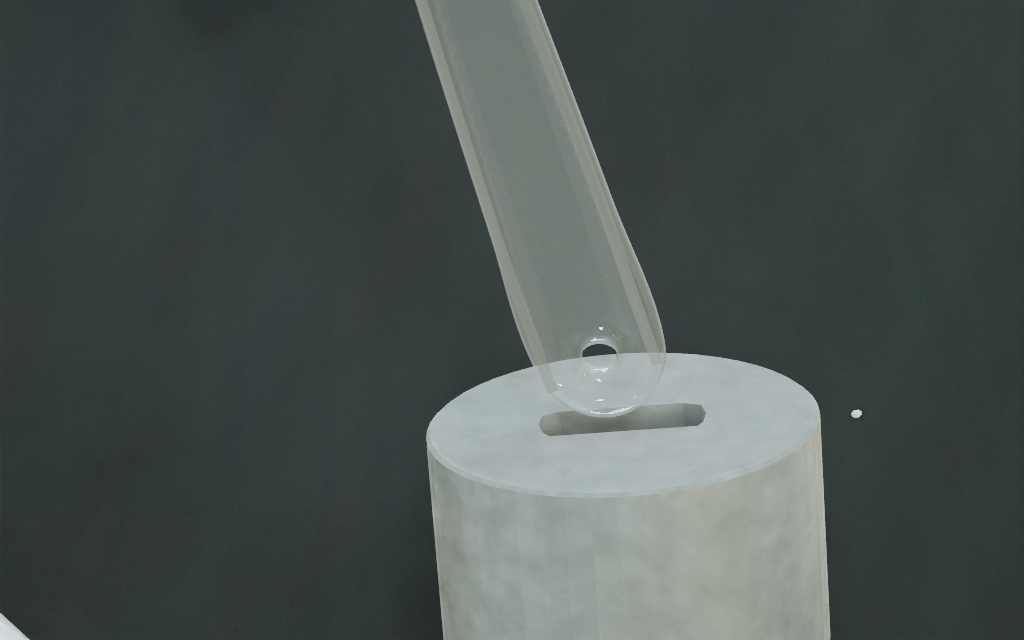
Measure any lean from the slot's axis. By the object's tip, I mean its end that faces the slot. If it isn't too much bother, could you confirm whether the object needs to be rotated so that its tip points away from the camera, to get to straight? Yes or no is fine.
No
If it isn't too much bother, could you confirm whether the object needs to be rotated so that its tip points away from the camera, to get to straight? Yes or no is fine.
No
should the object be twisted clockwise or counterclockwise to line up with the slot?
counterclockwise
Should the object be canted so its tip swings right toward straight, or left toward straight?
Left
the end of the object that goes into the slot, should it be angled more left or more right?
left
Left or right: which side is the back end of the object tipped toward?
Left
